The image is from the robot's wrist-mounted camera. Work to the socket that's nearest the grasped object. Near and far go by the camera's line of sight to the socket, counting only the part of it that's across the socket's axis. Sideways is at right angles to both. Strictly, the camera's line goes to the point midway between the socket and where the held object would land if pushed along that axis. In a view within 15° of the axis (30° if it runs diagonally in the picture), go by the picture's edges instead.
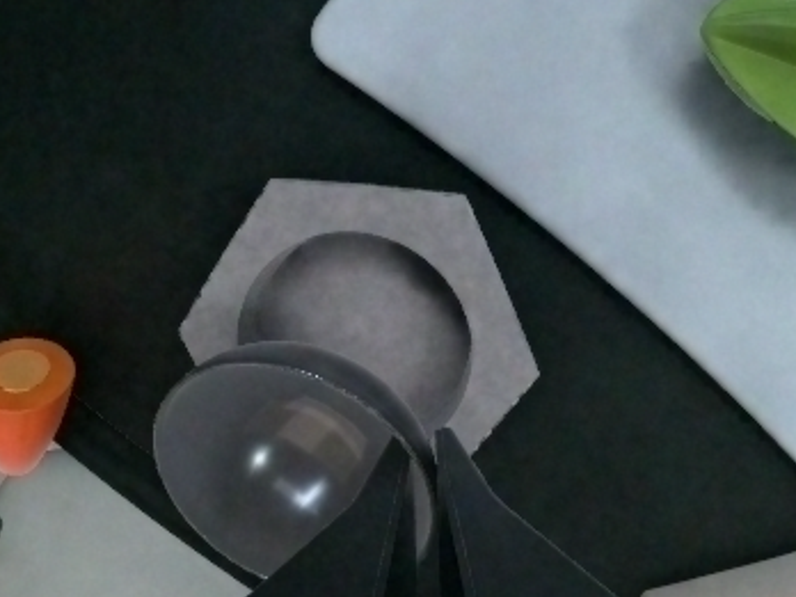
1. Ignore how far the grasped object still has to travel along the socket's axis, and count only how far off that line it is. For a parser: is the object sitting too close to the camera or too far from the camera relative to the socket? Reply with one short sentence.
It is too far from the camera.
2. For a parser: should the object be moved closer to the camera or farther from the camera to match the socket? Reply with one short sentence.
It should be moved closer to the camera.
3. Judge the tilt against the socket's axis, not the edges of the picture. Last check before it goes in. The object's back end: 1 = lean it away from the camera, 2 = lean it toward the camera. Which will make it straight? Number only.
2
